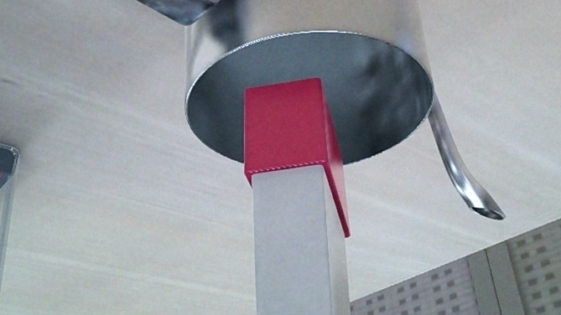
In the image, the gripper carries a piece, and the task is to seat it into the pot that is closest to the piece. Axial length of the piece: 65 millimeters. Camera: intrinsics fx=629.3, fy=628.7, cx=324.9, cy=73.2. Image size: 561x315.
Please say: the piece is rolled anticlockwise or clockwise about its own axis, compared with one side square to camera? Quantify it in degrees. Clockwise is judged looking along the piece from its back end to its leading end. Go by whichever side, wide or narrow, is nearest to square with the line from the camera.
9° anticlockwise
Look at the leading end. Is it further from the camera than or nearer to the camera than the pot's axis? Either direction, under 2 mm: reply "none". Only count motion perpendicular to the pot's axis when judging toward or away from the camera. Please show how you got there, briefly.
Leading end at [297, 128], pot at [311, 110]
Gap along the axis ≈ 5.4 mm
Pushed straight in, it lands at [296, 110]
Its miss has a component of 1.5 px nearer to the camera
Scale that way ≈ 2.15 px/mm
Offset = 1.5 / 2.15 = 0.7 mm
Final answer: none
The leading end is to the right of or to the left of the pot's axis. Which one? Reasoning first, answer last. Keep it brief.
Leading end at [297, 128], pot at [311, 110]
Gap along the axis ≈ 5.4 mm
Pushed straight in, it lands at [296, 110]
Its miss has a component of 14.6 px to the left
Scale that way ≈ 3.91 px/mm
Offset = 14.6 / 3.91 = 3.7 mm
Final answer: left
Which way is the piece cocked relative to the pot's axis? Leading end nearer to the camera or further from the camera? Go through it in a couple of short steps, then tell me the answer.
If it were straight, the piece would be seen about 58° from end-on
It's seen about 56° from end-on
Its back end leans 58 - 56 = 2° nearer to the camera, so its leading end points further from the camera
Final answer: further
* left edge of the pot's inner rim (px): [189, 120]
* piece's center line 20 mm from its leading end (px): [301, 200]
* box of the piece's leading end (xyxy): [243, 76, 342, 171]
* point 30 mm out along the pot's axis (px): [320, 220]
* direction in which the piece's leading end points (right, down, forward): [-0.07, -0.77, 0.63]
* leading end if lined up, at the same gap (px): [312, 128]
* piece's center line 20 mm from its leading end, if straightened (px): [302, 201]
